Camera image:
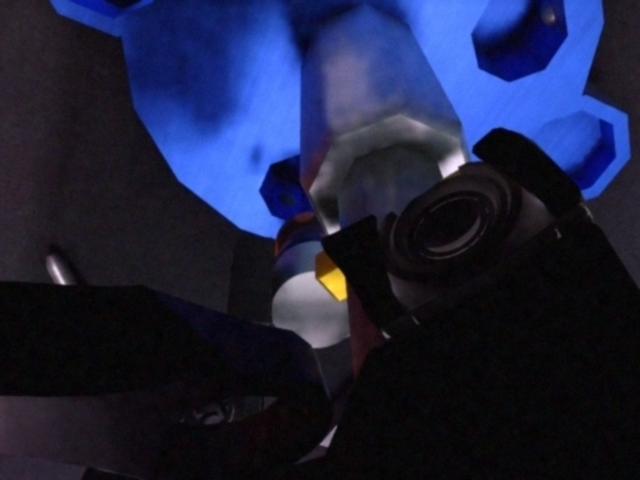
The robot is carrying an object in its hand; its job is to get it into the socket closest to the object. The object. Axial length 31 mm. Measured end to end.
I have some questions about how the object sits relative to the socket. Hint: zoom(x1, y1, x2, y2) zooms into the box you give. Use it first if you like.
zoom(130, 50, 470, 390)
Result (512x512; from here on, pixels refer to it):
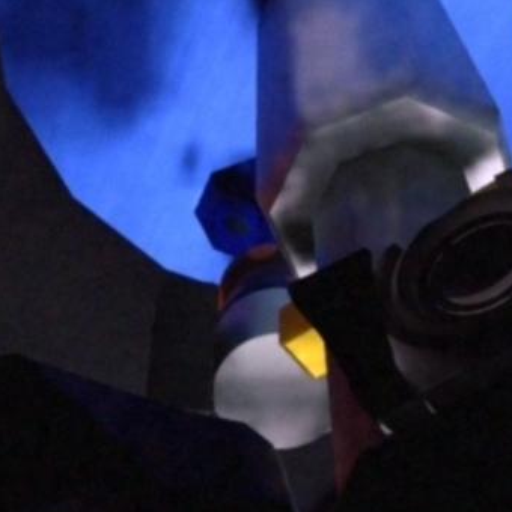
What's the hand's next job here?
Tilt the object's tail end 10 degrees away from the camera, pivoting on its leading end. Move the object 2.6 mm left and 11.5 mm toward the camera. Then push it straight in.
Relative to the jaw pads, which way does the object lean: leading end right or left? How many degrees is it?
0 degrees
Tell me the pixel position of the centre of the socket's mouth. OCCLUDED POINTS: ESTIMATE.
(257, 212)
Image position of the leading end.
(273, 290)
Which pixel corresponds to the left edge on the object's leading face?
(218, 291)
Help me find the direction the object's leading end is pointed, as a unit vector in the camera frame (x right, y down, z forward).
[-0.04, -0.43, 0.90]
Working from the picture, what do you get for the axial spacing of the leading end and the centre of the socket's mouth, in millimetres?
5.5
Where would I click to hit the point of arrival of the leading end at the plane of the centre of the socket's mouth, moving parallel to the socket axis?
(273, 271)
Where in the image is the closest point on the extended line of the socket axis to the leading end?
(257, 230)
